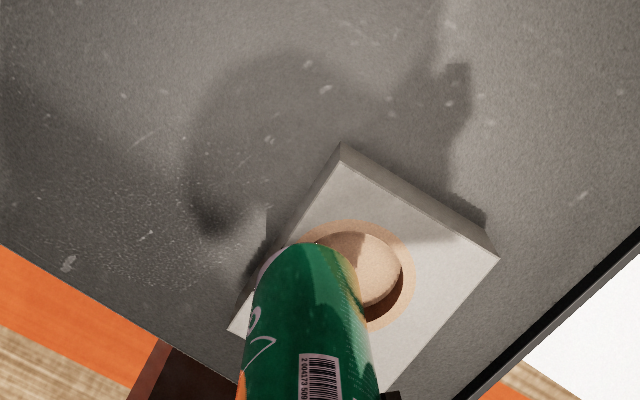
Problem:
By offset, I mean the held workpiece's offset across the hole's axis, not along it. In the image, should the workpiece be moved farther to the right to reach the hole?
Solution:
Yes

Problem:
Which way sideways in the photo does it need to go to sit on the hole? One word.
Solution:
right

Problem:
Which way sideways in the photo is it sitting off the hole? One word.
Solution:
left

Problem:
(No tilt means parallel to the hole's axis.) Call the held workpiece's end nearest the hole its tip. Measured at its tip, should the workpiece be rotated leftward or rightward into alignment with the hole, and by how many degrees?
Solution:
Rightward, 4°

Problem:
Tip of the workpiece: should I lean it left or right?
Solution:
Right.

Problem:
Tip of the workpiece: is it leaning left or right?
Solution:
Left.

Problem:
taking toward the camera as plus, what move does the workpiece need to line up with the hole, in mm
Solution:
+1.1 mm
